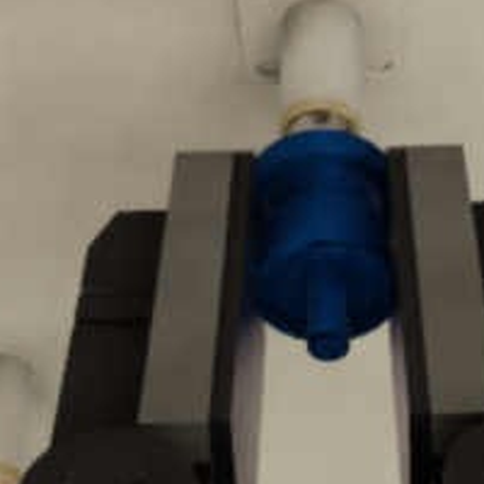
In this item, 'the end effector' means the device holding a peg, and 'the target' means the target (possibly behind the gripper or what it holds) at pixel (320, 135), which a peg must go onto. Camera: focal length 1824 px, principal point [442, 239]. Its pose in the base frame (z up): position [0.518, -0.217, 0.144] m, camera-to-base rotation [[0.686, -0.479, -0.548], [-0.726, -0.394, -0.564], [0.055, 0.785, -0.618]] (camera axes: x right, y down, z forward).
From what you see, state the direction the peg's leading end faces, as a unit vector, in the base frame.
[-0.12, -0.10, -0.99]
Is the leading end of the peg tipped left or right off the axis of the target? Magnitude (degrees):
0°
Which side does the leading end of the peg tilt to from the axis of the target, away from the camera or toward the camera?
Away
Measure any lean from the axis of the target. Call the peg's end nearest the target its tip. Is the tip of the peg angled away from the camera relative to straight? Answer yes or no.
yes
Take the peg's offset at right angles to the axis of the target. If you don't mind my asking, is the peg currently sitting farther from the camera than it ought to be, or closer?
closer
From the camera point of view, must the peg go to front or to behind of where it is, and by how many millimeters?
To behind, 4.7 mm
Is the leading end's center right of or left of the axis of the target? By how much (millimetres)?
Right, 0.1 mm
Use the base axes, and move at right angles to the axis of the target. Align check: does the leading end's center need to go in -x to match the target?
Yes
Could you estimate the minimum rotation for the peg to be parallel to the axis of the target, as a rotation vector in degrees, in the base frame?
[6, -7, 0]
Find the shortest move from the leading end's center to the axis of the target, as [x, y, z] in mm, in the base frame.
[-3.6, -3.1, 0.0]
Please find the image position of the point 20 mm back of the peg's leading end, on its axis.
[325, 334]
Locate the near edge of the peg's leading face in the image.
[321, 122]
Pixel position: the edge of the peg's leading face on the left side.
[246, 183]
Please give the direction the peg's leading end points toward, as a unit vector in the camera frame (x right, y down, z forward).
[-0.06, -0.68, 0.73]
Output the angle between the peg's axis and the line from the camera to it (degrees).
41°
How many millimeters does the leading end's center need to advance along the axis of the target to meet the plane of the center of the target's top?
10.0 mm
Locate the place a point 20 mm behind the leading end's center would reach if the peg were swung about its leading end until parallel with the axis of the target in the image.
[325, 358]
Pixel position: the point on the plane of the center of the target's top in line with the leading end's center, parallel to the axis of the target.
[320, 102]
